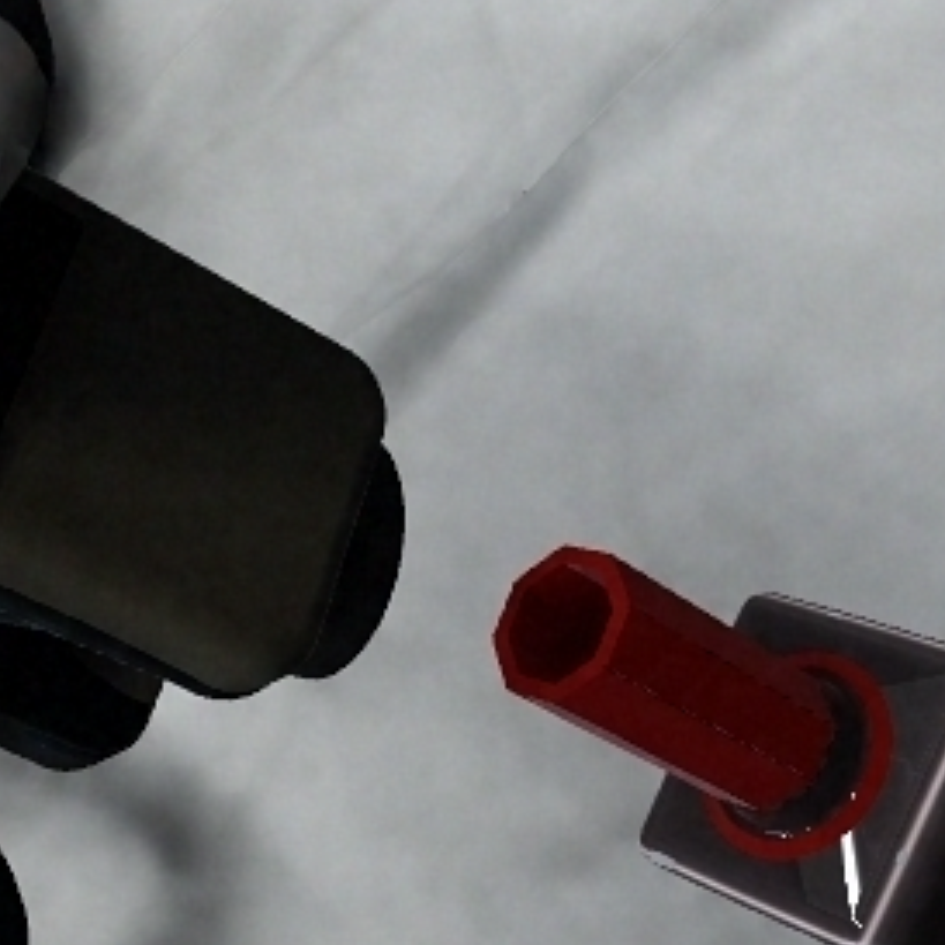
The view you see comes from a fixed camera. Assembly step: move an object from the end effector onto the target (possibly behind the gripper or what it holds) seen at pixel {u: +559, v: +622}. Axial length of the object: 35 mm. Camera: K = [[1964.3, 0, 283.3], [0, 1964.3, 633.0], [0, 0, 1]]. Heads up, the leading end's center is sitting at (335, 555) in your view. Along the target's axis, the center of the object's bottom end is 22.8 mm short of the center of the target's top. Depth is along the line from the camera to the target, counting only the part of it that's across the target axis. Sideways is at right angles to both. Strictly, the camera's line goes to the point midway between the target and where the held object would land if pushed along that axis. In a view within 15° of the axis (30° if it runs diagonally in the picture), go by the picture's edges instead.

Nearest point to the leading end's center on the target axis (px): (347, 505)
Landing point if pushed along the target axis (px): (549, 668)
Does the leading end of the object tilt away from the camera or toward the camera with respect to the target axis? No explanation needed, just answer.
Toward
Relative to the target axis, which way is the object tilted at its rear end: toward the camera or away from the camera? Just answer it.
Away
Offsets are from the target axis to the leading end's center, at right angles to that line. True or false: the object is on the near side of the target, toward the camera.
True
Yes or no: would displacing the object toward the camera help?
No
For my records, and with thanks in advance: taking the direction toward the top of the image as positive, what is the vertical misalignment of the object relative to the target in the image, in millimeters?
-3 mm
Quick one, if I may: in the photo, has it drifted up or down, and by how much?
Down, 3 mm
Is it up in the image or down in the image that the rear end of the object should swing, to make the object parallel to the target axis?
Up
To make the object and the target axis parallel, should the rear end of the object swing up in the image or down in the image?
Up
